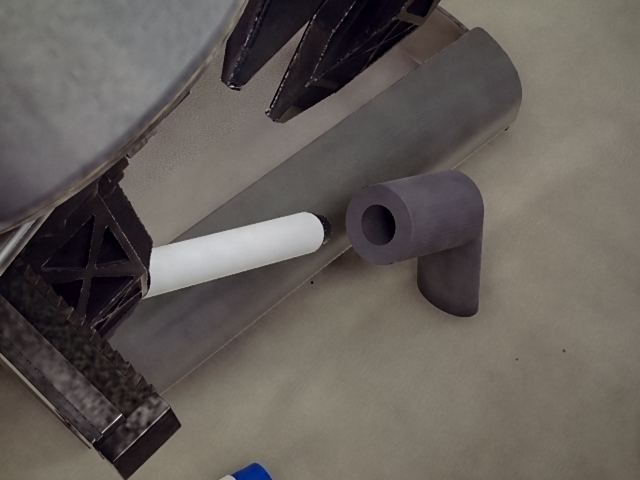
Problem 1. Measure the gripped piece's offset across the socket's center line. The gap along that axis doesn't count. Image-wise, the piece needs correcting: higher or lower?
Lower

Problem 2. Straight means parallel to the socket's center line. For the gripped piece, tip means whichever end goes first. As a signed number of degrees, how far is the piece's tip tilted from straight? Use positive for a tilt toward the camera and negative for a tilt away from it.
-5°

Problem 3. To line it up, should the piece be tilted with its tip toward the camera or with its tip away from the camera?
Tilt it 5° with its tip toward the camera.
